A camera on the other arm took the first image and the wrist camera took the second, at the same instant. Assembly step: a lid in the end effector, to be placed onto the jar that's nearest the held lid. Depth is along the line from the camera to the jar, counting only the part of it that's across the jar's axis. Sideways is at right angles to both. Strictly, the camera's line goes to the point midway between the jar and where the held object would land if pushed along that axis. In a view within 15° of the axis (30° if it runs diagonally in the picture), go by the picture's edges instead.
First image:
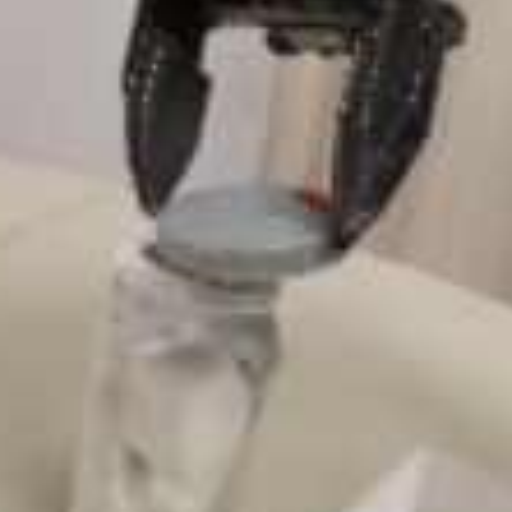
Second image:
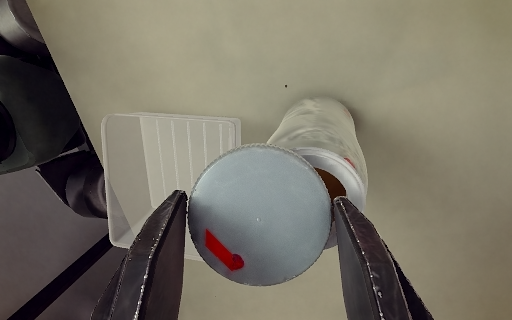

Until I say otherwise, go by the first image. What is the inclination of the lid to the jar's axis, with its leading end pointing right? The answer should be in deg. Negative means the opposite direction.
16
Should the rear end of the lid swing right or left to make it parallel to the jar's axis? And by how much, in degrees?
16° right
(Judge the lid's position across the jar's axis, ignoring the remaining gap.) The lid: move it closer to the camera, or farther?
Farther
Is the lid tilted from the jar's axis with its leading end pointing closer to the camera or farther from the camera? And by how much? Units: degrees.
9° farther
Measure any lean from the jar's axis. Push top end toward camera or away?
away
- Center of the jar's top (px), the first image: (200, 260)
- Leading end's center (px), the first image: (254, 243)
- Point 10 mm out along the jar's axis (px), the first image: (206, 226)
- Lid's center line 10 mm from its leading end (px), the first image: (250, 208)
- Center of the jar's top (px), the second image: (304, 206)
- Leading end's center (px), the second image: (259, 211)
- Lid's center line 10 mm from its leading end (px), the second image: (258, 220)
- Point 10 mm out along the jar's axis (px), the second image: (302, 219)
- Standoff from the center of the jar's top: 1.05 cm
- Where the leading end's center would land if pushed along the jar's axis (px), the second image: (265, 198)
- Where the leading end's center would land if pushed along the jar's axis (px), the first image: (247, 279)
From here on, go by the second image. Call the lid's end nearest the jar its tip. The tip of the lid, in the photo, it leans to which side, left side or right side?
left
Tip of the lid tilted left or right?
Left
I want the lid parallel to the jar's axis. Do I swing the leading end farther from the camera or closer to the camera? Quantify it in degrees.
16° closer
